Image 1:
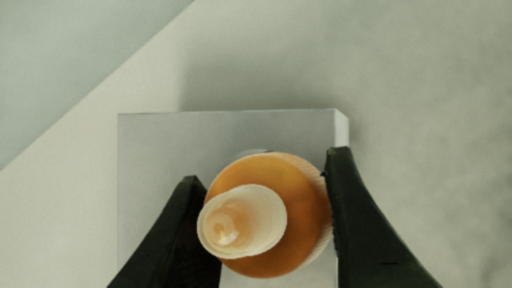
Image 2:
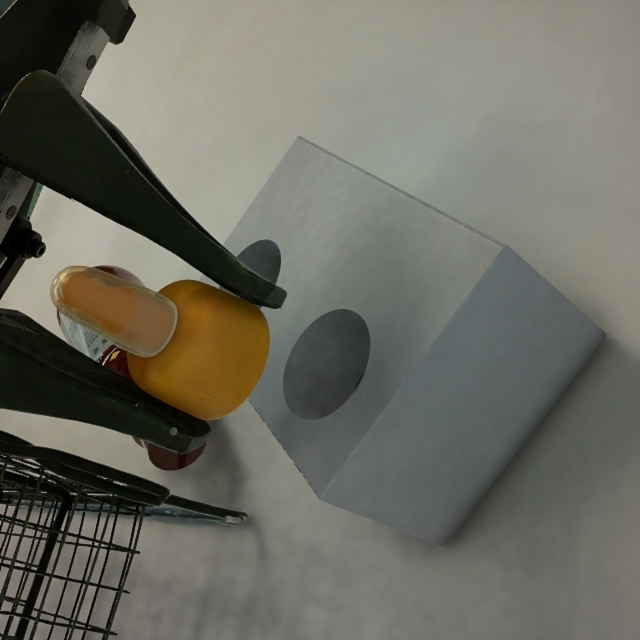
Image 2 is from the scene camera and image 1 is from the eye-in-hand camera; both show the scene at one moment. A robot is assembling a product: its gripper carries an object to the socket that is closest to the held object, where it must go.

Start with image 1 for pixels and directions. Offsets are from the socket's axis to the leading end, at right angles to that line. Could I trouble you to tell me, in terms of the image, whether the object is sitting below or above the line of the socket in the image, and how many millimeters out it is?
Below, 0.6 mm
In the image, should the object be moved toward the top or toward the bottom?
Top
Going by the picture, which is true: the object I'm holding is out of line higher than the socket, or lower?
lower
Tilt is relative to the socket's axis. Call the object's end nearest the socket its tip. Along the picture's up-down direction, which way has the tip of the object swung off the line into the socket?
Downward
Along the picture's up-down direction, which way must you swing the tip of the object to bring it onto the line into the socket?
Upward
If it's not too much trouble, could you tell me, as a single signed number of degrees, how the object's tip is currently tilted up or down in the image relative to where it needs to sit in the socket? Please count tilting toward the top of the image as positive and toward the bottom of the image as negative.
-5°
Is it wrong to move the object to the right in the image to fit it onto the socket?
Yes
